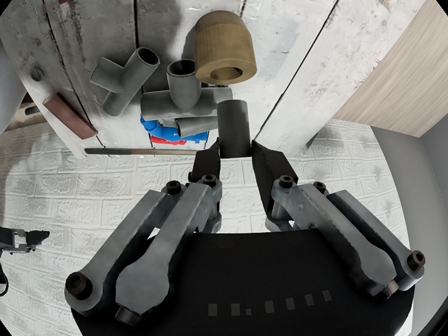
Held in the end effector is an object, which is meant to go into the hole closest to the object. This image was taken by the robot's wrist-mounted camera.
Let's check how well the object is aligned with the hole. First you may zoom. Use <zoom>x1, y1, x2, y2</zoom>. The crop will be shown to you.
<zoom>150, 50, 320, 220</zoom>
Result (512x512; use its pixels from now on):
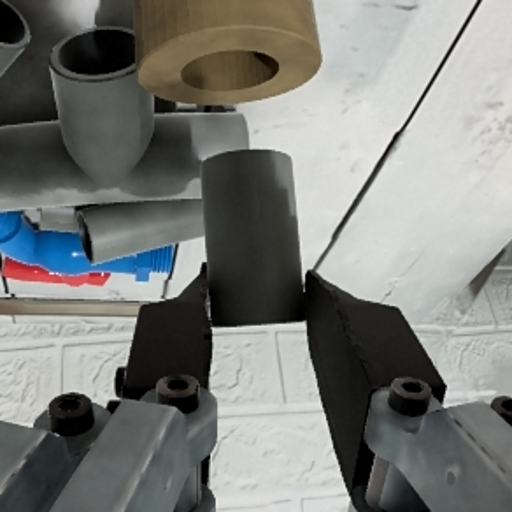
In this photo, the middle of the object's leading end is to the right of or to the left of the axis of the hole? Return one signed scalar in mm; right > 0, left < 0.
2
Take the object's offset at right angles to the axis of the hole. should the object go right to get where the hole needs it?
no
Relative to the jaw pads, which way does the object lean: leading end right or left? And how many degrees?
left, 5°
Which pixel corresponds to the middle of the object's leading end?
(245, 162)
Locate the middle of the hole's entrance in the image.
(230, 72)
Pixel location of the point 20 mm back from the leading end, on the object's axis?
(252, 246)
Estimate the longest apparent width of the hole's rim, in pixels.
99 px
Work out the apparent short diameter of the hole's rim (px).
40 px
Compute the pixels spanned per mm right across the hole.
4.1
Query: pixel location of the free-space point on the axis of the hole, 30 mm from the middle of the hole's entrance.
(241, 188)
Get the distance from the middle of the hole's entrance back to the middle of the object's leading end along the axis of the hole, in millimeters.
24 mm
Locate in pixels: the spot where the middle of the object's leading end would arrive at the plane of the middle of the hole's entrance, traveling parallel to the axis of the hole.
(236, 70)
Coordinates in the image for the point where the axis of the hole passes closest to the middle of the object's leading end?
(239, 163)
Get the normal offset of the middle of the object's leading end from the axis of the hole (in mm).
2 mm
